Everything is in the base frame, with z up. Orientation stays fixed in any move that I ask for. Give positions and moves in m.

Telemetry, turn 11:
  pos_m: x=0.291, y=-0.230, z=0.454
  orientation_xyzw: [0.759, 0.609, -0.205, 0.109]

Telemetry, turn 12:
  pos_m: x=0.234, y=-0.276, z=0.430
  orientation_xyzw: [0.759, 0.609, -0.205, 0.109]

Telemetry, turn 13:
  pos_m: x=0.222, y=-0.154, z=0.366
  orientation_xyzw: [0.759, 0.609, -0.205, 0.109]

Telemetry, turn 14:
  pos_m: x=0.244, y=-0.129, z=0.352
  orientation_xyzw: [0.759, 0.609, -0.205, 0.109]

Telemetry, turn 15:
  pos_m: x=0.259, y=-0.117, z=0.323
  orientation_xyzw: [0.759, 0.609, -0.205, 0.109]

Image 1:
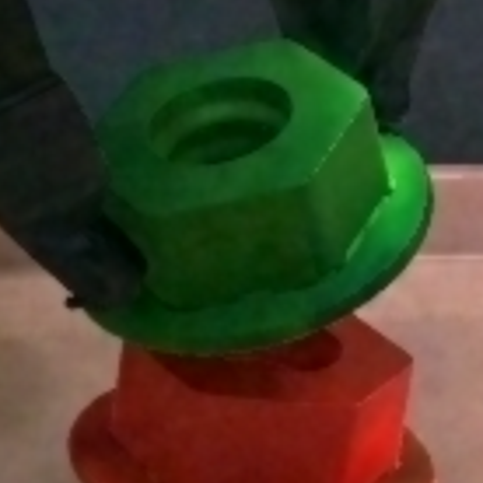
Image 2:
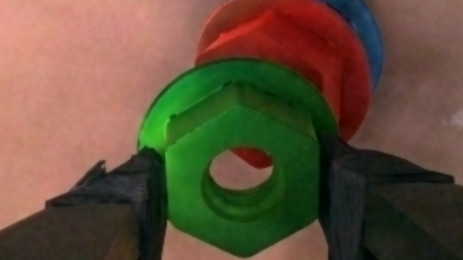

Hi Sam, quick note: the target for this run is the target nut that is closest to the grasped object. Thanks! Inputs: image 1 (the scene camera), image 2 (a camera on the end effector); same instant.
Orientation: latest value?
[0.759, 0.609, -0.205, 0.109]

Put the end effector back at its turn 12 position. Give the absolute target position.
x=0.234, y=-0.276, z=0.430

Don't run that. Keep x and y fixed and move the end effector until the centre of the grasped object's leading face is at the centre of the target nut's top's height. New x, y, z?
x=0.259, y=-0.117, z=0.315

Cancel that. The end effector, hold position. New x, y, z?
x=0.259, y=-0.117, z=0.323
